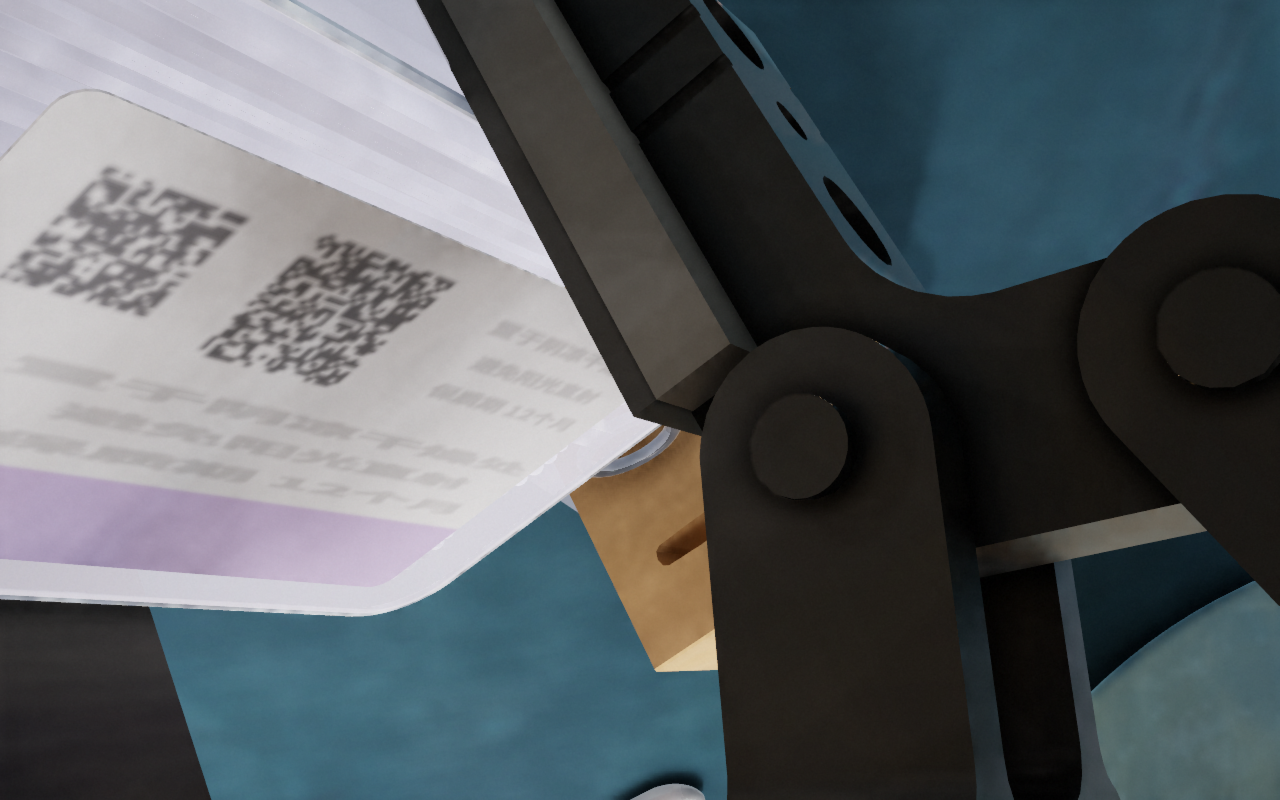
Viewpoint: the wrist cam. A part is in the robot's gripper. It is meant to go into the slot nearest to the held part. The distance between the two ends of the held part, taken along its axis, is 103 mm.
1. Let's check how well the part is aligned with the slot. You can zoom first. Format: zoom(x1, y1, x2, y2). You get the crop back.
zoom(390, 160, 900, 670)
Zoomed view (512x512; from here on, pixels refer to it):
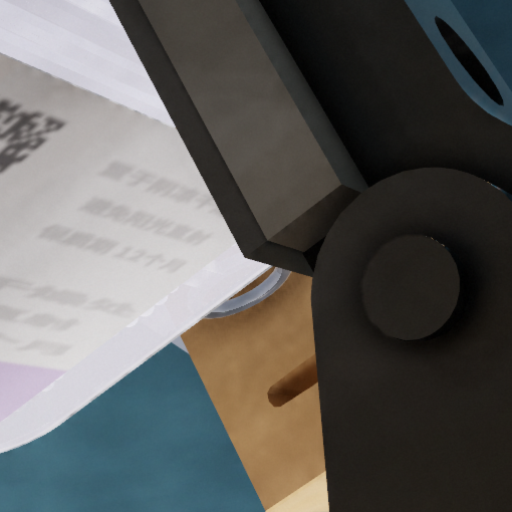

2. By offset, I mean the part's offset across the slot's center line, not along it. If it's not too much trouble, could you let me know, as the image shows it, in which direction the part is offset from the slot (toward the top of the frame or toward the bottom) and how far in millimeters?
Toward the top of the frame, 7.6 mm

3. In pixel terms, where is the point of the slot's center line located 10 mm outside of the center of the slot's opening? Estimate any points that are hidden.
[269, 362]

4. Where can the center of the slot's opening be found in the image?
[314, 369]

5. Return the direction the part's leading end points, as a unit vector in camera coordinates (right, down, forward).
[0.51, 0.17, 0.84]

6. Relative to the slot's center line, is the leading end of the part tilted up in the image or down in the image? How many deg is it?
0.9° down

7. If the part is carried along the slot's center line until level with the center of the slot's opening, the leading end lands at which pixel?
[276, 292]

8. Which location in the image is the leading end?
[269, 291]

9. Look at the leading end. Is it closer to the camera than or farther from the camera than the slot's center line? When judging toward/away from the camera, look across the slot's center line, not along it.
Farther
